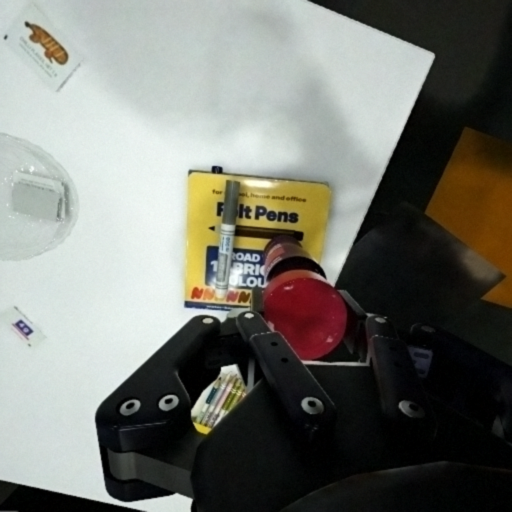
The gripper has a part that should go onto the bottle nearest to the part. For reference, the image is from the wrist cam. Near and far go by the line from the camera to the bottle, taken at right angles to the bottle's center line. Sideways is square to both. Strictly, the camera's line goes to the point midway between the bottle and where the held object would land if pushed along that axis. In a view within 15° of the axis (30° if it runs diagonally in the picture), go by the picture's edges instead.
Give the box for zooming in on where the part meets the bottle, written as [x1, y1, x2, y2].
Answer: [230, 220, 390, 380]
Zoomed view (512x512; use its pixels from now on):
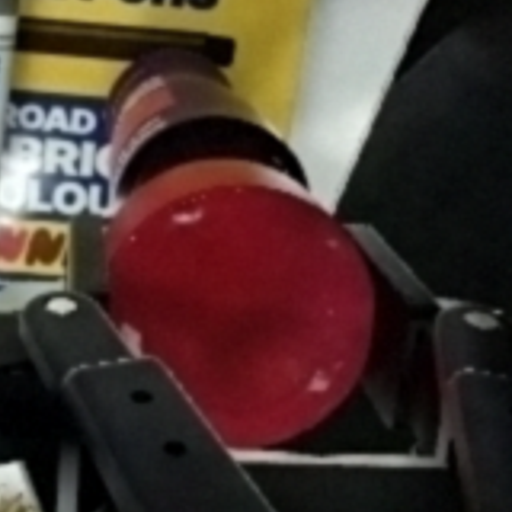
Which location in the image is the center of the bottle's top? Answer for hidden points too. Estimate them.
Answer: (219, 229)
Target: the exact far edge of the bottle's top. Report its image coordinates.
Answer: (249, 304)
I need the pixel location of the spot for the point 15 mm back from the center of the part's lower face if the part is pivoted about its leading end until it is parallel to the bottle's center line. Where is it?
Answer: (232, 318)
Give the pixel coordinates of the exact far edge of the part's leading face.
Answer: (261, 388)
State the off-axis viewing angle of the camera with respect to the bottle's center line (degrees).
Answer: 25
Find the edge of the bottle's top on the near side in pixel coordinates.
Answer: (188, 150)
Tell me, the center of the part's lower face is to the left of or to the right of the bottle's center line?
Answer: left
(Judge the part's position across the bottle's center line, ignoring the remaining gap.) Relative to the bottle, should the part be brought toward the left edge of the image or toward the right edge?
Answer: It should be brought toward the right edge.
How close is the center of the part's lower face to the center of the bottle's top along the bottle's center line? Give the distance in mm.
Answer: 33 mm
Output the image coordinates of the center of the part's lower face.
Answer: (218, 280)
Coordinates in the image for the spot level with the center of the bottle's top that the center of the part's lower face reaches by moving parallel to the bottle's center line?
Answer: (195, 217)
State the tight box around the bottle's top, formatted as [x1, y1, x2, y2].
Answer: [131, 145, 307, 309]
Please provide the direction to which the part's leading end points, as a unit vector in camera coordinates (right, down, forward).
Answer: [0.00, -0.17, 0.99]
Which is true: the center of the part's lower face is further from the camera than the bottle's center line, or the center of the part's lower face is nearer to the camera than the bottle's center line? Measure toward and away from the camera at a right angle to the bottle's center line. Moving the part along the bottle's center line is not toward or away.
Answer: nearer
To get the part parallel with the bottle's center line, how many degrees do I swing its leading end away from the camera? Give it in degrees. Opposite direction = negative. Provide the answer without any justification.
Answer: -5
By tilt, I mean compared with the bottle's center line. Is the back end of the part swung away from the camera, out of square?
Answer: No
